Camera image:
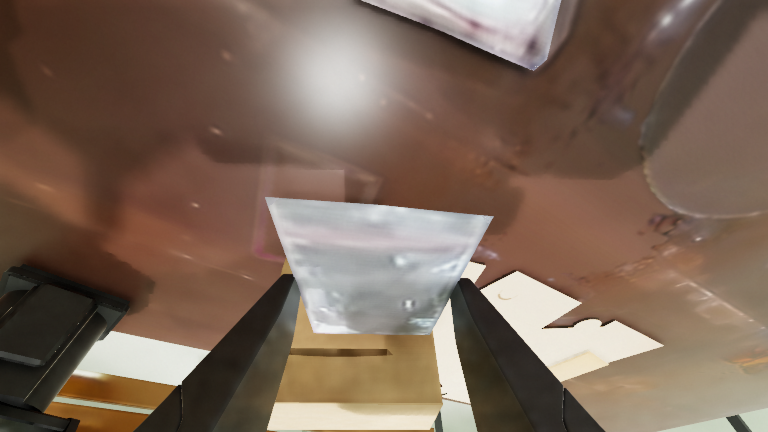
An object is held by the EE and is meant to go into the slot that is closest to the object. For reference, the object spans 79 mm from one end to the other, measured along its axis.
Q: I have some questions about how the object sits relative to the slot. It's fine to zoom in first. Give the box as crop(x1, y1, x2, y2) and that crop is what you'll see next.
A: crop(140, 50, 500, 410)
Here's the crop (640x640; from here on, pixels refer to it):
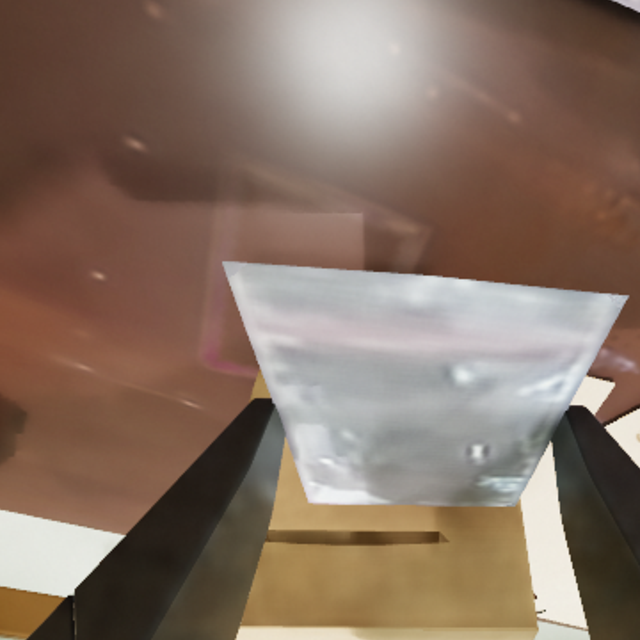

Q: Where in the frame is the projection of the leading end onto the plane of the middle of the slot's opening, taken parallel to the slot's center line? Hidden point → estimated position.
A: [412, 535]

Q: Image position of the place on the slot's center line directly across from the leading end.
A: [345, 506]

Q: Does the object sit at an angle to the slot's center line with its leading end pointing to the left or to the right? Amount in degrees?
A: 1° right

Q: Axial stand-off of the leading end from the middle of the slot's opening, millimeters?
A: 17 mm

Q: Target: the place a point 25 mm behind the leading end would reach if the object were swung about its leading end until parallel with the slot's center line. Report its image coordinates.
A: [414, 443]

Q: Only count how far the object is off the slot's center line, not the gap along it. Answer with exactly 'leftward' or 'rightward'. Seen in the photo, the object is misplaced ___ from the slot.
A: rightward

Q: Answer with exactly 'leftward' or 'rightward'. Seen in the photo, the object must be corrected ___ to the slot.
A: leftward

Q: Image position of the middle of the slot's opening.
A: [350, 538]

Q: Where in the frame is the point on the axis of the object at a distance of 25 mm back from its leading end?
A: [414, 458]

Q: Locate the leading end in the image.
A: [412, 503]

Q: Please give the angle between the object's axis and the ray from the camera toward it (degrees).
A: 19

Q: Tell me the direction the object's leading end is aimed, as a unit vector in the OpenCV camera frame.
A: [-0.04, 0.66, 0.75]

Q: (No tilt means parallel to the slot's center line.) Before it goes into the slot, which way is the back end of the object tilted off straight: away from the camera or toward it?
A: The back end is tilted 7° toward the camera.

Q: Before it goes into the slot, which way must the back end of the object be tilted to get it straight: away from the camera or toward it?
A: The back end must be tilted 7° away from the camera.

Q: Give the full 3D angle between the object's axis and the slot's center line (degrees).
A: 7
